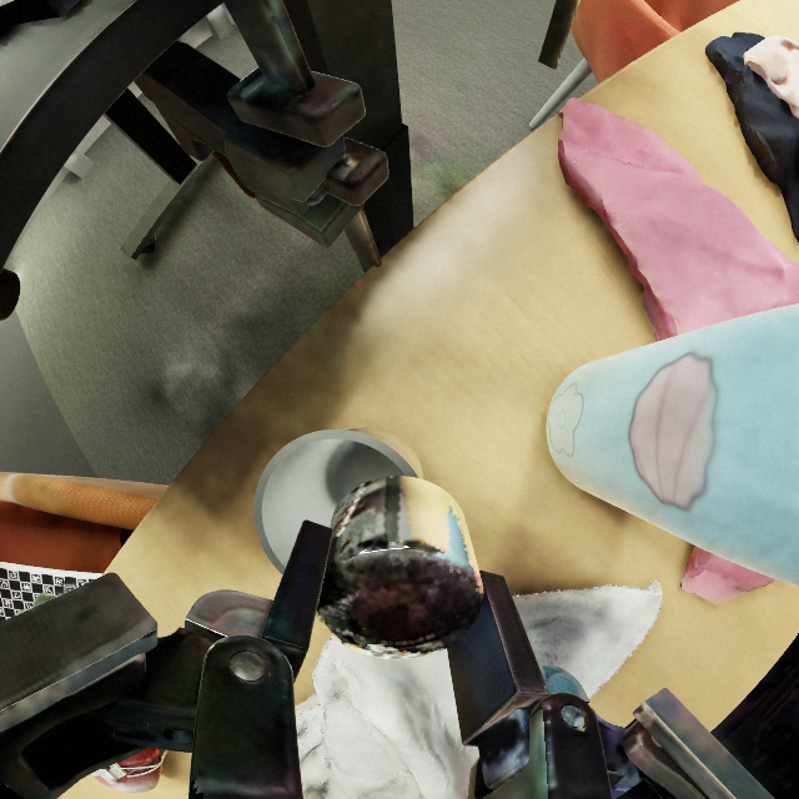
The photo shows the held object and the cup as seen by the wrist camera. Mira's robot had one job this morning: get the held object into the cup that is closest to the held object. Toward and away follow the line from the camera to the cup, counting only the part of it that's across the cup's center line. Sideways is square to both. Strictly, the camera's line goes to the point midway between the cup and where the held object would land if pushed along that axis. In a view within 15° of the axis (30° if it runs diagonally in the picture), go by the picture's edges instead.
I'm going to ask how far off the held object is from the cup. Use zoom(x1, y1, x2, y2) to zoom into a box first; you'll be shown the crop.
zoom(220, 300, 650, 730)
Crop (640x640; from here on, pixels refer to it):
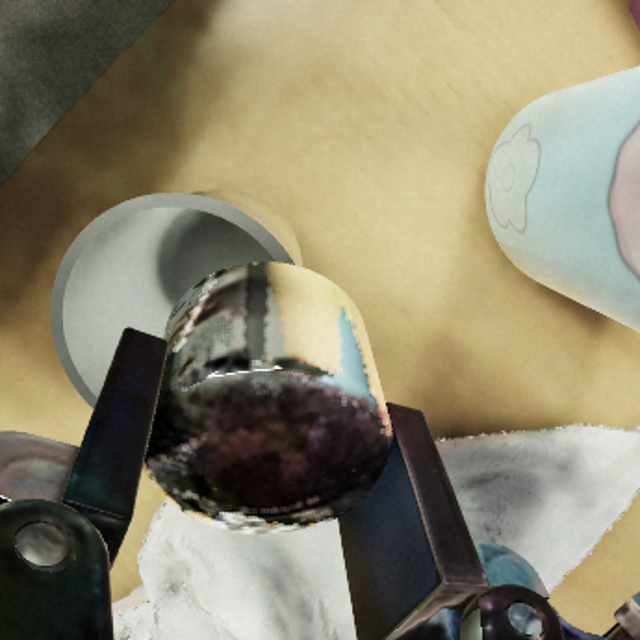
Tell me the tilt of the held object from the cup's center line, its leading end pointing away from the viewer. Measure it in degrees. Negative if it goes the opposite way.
-14.2
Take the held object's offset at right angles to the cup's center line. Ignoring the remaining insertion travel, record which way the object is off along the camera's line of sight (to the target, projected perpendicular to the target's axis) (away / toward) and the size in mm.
Toward, 8.9 mm
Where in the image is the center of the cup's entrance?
[176, 327]
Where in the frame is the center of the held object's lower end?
[265, 349]
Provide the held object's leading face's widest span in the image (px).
202 px
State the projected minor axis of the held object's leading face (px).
163 px
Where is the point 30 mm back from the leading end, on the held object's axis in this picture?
[263, 464]
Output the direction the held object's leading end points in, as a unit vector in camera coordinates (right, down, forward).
[0.00, -0.27, 0.96]
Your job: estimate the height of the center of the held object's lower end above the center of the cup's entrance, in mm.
14.0 mm
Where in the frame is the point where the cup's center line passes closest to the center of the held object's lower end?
[160, 346]
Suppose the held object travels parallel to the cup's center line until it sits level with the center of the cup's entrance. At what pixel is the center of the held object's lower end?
[269, 329]
